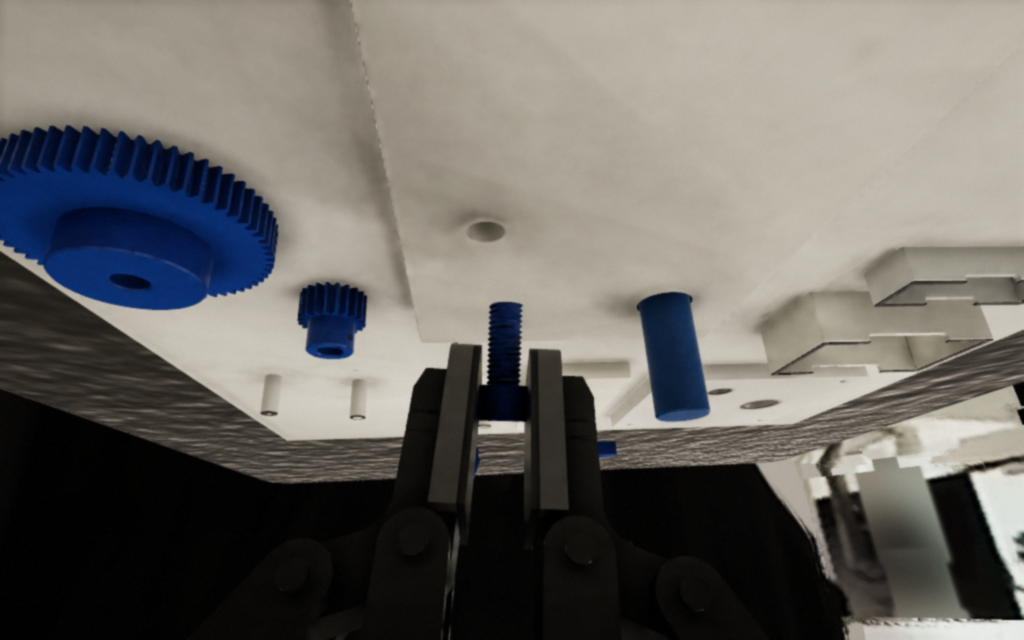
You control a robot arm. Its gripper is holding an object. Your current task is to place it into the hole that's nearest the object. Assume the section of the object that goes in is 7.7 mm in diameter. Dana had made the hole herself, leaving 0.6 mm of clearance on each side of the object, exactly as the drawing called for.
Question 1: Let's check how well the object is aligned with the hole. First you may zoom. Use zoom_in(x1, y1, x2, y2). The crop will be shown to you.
zoom_in(370, 190, 690, 510)
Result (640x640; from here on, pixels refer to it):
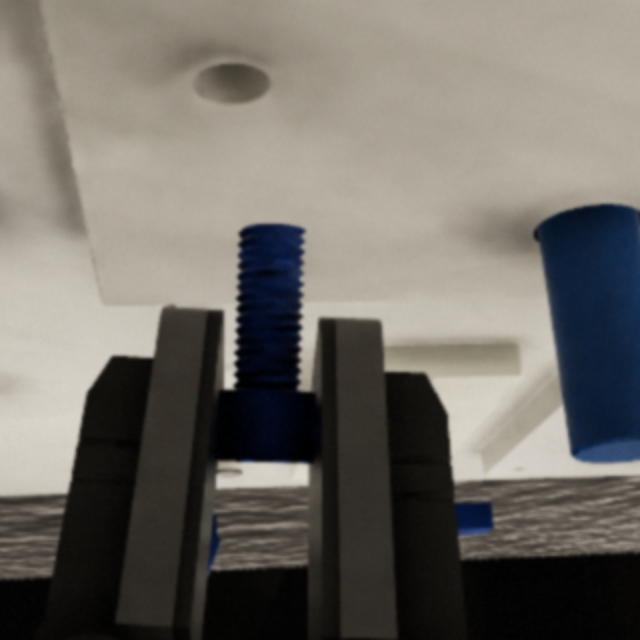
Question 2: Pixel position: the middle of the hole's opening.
(231,86)
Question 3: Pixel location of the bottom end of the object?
(272,229)
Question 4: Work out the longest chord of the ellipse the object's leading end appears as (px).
68 px
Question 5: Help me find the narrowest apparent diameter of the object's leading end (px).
13 px
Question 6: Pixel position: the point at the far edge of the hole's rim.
(232,105)
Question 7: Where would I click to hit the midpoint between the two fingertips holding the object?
(267,410)
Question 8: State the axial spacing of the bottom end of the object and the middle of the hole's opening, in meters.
0.0170 m
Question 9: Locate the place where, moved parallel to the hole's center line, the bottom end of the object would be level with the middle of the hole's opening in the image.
(266,102)
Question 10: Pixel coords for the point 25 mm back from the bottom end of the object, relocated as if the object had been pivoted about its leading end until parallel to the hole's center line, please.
(282,441)
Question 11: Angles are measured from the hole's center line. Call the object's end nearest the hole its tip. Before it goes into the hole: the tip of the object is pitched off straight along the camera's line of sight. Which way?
Toward the lens
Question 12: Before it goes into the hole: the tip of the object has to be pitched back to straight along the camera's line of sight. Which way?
Away from the lens
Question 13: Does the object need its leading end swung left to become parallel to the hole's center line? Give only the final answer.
Yes
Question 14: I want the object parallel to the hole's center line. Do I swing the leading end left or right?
Left
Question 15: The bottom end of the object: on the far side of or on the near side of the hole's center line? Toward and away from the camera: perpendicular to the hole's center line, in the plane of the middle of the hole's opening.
Far side
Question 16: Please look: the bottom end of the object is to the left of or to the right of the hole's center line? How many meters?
Right, 0.0041 m
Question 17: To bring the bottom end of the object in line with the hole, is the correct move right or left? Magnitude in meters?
Left, 0.0041 m
